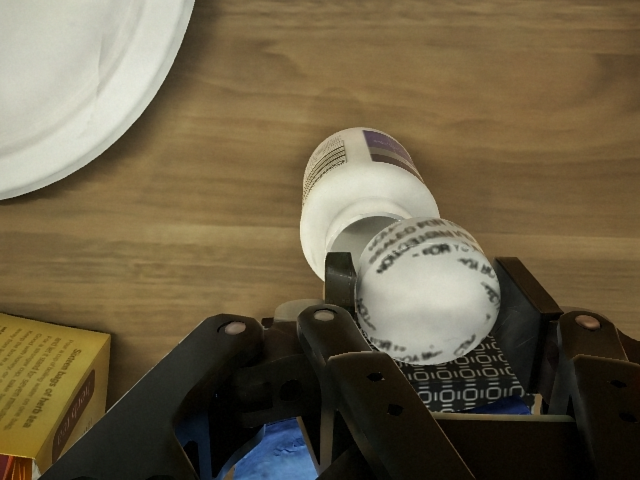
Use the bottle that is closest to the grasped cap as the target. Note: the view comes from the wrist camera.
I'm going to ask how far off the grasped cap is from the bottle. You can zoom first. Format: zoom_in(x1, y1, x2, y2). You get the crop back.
zoom_in(260, 110, 580, 430)
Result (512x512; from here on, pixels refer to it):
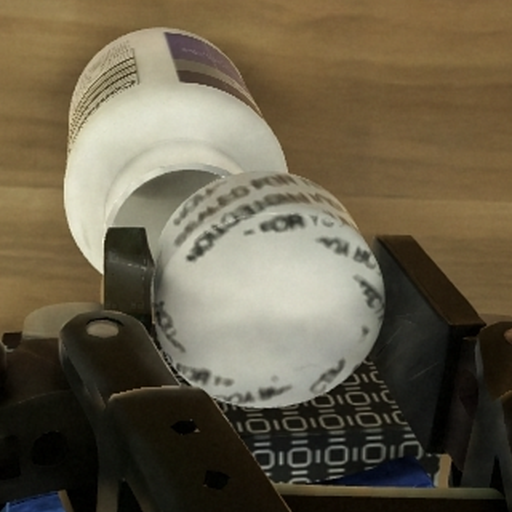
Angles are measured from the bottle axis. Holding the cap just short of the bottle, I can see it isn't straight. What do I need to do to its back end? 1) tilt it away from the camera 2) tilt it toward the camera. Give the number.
2
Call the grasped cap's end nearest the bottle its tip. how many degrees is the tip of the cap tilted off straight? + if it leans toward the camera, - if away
+3°
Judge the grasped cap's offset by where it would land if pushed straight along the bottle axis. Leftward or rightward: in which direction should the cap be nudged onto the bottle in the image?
Leftward
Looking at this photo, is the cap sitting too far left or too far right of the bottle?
It's sitting too far right.
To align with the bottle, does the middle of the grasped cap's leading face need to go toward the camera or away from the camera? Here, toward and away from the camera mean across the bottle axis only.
Toward
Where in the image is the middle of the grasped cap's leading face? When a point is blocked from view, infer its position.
(257, 264)
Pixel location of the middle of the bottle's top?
(186, 241)
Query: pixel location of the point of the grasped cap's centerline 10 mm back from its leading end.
(266, 292)
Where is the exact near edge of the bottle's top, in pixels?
(164, 165)
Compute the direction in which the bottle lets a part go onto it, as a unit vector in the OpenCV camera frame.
[0.00, -0.38, 0.92]
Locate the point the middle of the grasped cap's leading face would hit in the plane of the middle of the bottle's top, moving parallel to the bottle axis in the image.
(254, 257)
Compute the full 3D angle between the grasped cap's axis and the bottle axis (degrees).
3
